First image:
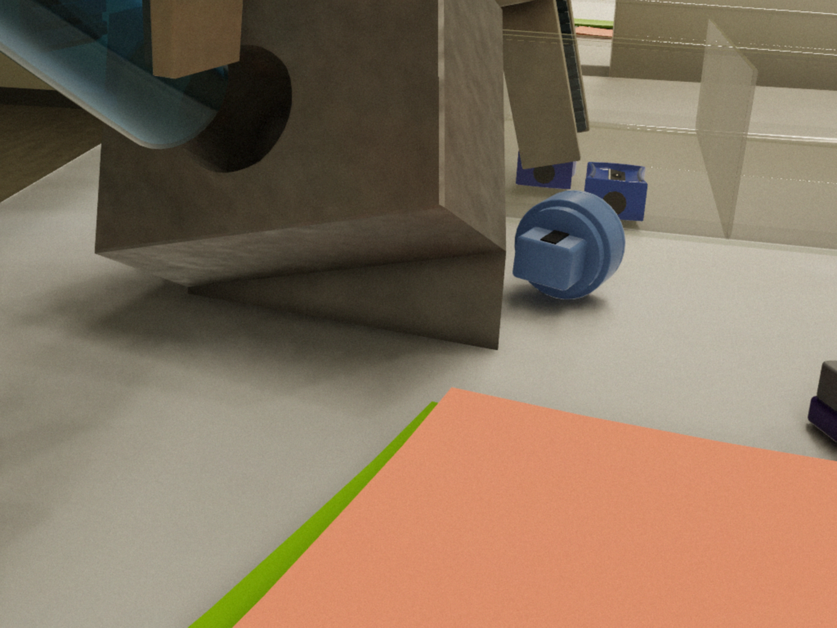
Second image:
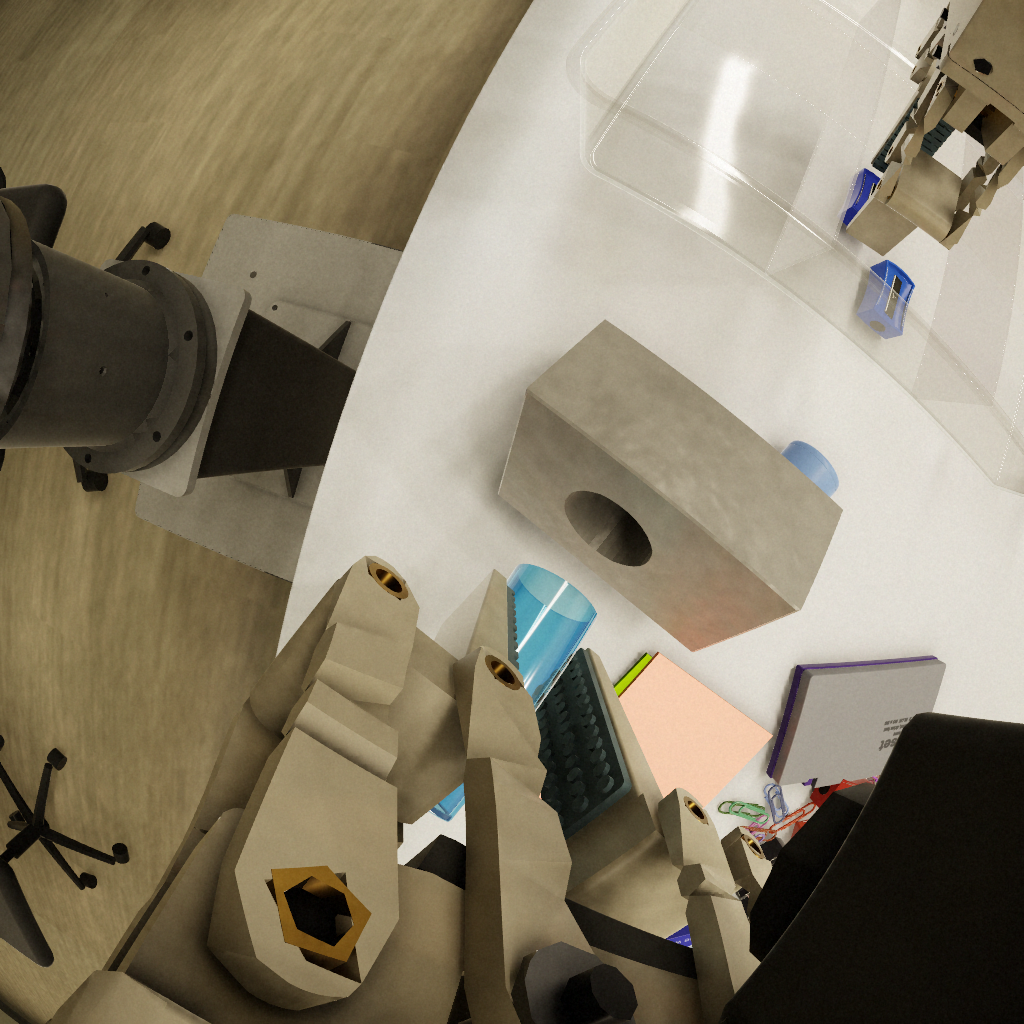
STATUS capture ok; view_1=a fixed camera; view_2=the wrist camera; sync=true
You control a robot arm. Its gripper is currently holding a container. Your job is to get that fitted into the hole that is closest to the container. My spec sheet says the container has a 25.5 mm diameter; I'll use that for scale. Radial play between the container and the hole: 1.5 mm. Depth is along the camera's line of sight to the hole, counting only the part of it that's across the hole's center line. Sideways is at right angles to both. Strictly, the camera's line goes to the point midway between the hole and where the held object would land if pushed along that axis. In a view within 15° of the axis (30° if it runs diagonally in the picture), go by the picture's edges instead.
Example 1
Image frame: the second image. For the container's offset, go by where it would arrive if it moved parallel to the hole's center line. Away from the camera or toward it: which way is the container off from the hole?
away
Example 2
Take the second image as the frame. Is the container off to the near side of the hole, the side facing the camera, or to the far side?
far
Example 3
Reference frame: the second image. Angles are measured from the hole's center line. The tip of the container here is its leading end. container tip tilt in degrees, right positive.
-5
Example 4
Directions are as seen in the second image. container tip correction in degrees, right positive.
5
